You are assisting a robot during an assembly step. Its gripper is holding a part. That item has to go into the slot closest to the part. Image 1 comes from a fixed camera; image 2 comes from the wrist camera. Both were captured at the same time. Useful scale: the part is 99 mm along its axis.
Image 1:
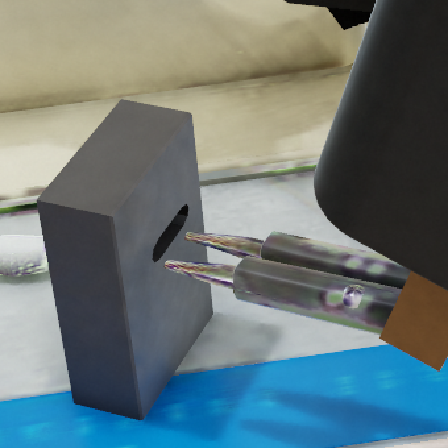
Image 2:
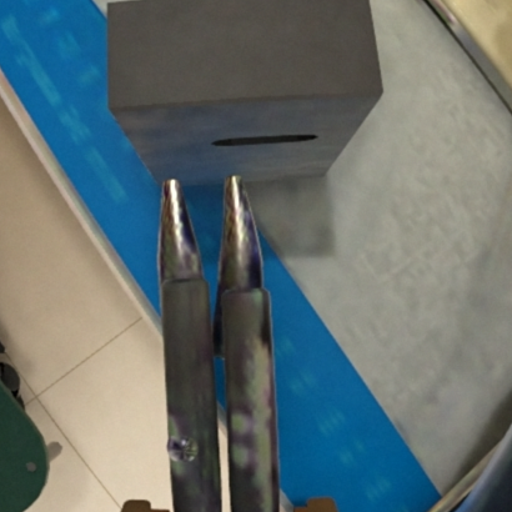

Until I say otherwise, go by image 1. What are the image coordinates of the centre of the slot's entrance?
[170, 233]
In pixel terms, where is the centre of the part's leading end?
[175, 249]
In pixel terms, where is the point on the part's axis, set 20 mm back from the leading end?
[263, 269]
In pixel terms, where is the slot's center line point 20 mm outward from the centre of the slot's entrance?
[255, 251]
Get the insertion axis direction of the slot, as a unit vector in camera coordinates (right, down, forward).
[-0.92, -0.21, 0.32]
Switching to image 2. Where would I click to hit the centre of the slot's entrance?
[264, 140]
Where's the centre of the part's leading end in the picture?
[202, 177]
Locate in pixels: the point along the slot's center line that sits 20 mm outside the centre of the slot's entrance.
[273, 257]
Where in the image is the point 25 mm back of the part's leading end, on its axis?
[211, 335]
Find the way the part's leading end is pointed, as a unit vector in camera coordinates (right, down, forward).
[-0.06, -0.99, 0.09]
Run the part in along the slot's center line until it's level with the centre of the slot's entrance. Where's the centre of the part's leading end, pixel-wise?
[200, 135]
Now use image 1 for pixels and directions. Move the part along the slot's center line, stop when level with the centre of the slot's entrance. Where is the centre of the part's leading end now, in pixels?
[146, 242]
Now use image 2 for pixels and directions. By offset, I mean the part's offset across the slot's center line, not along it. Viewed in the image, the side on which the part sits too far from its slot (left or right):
Left
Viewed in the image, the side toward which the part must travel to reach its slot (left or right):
Right
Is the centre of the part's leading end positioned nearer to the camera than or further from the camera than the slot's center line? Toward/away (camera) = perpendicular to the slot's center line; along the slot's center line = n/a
nearer
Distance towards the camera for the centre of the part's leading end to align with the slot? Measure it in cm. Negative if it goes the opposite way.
-0.56
